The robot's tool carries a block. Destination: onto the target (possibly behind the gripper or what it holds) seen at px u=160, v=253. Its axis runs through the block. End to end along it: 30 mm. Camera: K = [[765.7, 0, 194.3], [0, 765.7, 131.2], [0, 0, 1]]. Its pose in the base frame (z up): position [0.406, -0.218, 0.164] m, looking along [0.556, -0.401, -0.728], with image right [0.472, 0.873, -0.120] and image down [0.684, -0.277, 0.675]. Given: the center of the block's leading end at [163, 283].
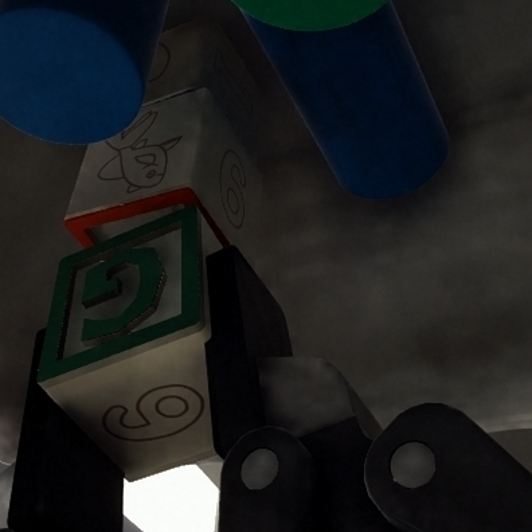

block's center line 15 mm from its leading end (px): [162, 341]
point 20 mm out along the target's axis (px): [143, 339]
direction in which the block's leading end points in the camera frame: [-0.02, -0.52, 0.85]
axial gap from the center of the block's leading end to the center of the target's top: 6.6 mm
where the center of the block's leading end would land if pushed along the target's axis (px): [168, 256]
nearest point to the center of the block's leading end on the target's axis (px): [154, 279]
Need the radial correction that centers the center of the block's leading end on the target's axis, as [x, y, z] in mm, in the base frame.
[-1.6, -1.0, 0.0]
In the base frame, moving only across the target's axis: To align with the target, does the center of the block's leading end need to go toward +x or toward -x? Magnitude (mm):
1.6 mm -x
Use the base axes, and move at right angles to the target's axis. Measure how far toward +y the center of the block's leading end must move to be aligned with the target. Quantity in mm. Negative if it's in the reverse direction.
-1.0
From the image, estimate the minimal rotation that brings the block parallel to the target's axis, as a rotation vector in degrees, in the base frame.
[13, 6, 0]
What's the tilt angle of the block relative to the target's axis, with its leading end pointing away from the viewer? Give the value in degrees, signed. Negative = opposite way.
12.3
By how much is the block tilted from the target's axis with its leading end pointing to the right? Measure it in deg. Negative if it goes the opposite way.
-6.5
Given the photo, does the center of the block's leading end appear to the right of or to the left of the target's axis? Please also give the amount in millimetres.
1.8 mm right
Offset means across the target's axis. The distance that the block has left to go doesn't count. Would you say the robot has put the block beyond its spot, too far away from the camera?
Yes
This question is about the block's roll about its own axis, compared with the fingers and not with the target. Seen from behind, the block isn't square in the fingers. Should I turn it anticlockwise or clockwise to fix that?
anticlockwise
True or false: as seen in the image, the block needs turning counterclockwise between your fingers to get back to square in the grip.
True
